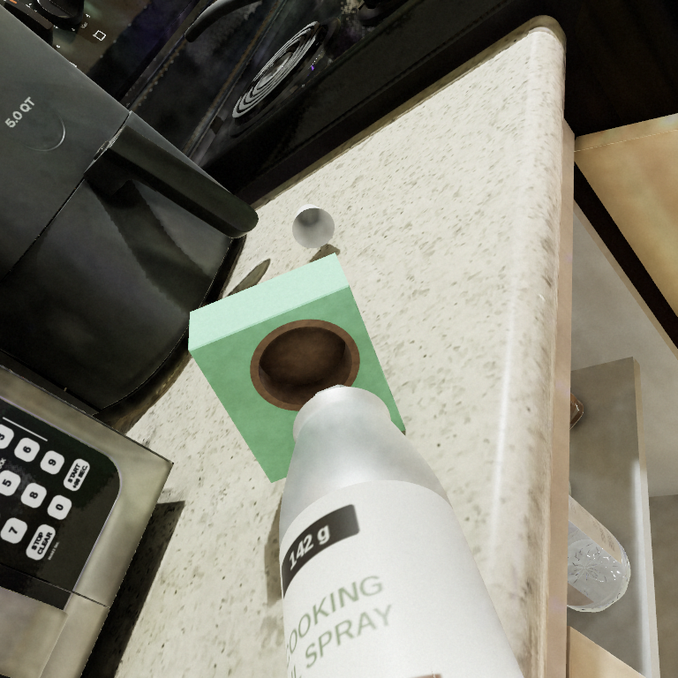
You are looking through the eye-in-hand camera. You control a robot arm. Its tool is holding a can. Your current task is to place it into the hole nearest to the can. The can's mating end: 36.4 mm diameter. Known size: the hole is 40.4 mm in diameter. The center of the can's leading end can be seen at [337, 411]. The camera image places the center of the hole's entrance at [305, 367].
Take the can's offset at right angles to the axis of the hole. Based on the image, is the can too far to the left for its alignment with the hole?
No
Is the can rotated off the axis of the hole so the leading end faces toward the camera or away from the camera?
Away
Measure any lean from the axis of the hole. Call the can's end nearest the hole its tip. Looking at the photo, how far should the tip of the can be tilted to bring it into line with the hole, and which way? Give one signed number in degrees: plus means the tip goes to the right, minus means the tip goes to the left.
-2°
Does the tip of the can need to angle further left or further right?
Further left
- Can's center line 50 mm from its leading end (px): [360, 506]
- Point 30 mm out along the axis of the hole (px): [316, 411]
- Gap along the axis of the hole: 34 mm
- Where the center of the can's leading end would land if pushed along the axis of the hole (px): [323, 362]
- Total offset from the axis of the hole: 8 mm
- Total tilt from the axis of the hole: 4 deg
